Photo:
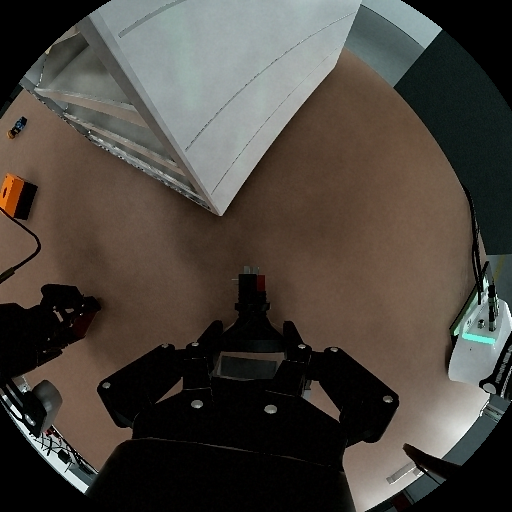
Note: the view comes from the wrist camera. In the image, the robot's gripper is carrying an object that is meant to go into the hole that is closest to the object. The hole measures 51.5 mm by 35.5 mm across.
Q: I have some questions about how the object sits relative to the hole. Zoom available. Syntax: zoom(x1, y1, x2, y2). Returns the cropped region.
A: zoom(170, 240, 350, 420)
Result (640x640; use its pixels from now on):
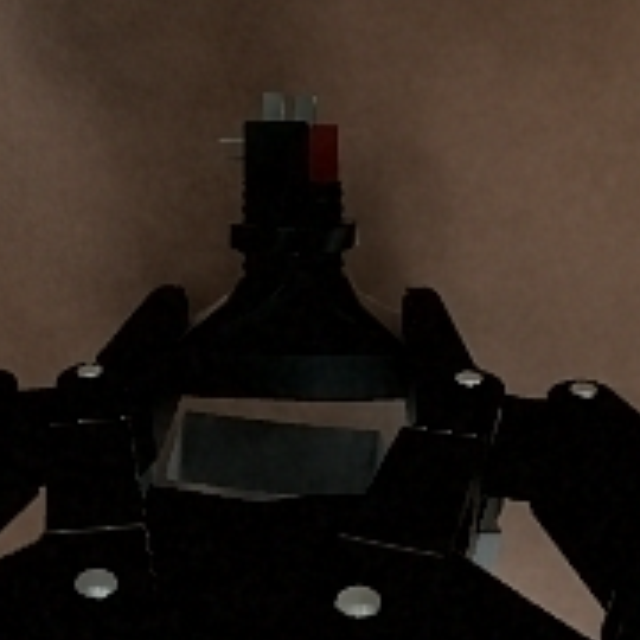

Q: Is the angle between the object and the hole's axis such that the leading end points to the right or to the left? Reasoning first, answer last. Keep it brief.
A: Leading end at x=294, y=375
50 mm back along its center line: x=292, y=159
If it were straight, that would be at x=323, y=162
The difference has a component of 32.0 px to the left
At about 4.56 px/mm, that's 32.0 / 4.56 = 7.0 mm
Its rear end leans asin(7.0 / 50) = 8° that way, so its leading end points to the right
Final answer: Right

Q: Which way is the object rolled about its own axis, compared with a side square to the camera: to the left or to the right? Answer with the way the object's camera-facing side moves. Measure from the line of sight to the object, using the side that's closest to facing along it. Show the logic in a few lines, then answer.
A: Across its leading end, its midline runs from x=186, y=371 to x=405, y=374
Square to the camera, that would run from x=184, y=373 to x=404, y=371
So it's rolled about 4° to the left
Final answer: Left

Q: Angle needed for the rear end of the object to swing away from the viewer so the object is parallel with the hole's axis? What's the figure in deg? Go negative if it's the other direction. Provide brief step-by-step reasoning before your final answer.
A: If it were straight, the object would be seen about 67° from end-on
It's seen about 71° from end-on
Its rear end leans 71 - 67 = 4° away from the viewer, so its leading end points toward the viewer
Final answer: -4

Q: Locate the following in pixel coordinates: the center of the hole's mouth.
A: x=283, y=455

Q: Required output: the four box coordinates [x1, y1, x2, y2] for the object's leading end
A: [168, 350, 411, 400]

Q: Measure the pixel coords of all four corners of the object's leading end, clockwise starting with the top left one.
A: x=200, y=350, x=400, y=352, x=411, y=400, x=168, y=396

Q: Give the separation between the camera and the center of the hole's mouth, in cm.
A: 17.9 cm

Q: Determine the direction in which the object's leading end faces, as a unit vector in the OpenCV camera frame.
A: [0.01, 0.99, -0.11]

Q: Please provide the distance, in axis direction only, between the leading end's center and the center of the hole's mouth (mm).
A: 21.9 mm

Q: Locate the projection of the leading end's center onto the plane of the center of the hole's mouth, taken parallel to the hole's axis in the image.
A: x=283, y=455

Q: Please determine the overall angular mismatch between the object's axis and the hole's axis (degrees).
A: 9°
